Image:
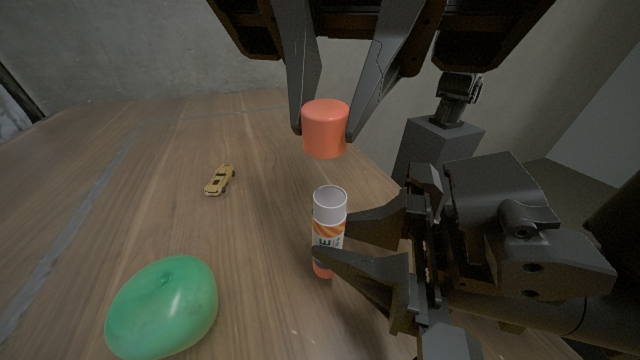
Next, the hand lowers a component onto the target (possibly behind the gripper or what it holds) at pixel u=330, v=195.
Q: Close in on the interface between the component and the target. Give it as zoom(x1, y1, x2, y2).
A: zoom(240, 80, 390, 230)
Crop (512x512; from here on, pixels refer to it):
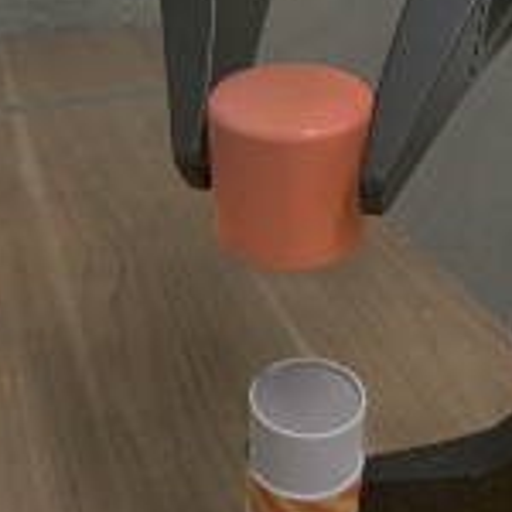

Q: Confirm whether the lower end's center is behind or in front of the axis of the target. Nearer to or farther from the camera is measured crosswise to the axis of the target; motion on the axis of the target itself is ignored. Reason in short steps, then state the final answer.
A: Lower end at [290, 224], target at [307, 394]
Gap along the axis ≈ 36.9 mm
Pushed straight on, it lands at [285, 376]
Its miss has a component of 17.6 px away from the viewer
Scale that way ≈ 3.12 px/mm
Offset = 17.6 / 3.12 = 5.6 mm
Answer: Behind
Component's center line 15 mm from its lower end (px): [290, 150]
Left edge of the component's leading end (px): [216, 223]
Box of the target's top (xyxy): [249, 357, 366, 437]
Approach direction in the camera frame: [-0.01, 0.79, 0.62]
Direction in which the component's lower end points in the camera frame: [0.02, 0.72, 0.69]
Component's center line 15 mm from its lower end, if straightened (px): [292, 146]
